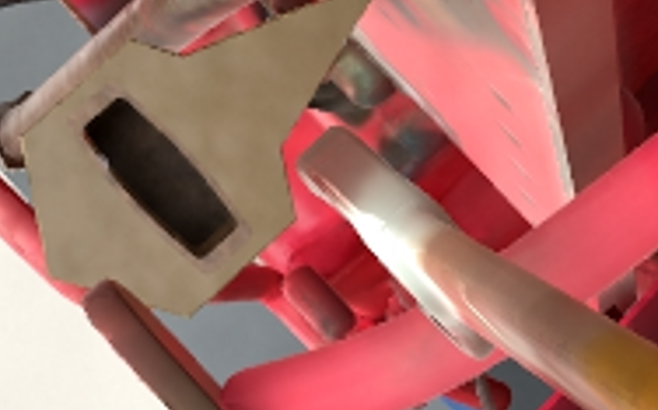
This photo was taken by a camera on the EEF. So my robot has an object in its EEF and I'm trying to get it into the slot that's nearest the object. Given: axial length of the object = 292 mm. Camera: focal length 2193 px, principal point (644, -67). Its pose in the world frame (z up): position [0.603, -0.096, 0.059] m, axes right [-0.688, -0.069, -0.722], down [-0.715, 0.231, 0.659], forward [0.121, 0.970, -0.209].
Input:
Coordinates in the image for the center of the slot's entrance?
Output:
(159, 178)

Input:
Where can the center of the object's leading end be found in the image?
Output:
(385, 228)

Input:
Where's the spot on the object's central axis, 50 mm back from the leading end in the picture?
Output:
(476, 286)

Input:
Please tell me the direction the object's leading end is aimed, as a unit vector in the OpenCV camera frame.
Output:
[-0.32, 0.00, 0.95]

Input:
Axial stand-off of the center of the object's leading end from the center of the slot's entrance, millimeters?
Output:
Can't tell exactly when looking along the axis: about 206 to 259 mm. A look from the side would settle it.

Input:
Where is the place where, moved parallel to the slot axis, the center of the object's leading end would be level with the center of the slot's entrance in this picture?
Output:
(276, 157)

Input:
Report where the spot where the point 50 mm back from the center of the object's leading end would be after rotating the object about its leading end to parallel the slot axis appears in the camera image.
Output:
(437, 261)

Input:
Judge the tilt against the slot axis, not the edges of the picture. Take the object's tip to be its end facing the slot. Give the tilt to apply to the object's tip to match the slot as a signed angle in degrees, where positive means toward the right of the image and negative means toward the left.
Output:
+5°

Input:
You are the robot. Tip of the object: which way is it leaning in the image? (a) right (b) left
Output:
b

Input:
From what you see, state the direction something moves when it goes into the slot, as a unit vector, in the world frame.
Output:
[0.24, 0.97, 0.00]

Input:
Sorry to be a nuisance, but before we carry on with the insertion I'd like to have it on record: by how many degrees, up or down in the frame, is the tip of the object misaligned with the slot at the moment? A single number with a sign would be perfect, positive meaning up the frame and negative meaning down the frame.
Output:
+3°

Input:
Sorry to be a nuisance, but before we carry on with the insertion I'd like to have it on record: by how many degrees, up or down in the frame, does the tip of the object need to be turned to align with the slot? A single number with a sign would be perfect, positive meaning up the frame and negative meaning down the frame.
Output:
-3°

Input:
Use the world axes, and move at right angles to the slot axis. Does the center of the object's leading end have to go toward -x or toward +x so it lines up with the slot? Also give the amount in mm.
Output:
+x, 13.7 mm

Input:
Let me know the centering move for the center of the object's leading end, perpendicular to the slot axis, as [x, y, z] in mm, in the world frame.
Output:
[13.7, -3.3, 22.3]

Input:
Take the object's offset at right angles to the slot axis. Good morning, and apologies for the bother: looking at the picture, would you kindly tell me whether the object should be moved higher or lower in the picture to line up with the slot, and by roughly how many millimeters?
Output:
Lower, by 4.5 mm

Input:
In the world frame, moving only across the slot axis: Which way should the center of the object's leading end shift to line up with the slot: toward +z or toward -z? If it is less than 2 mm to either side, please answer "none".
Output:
+z
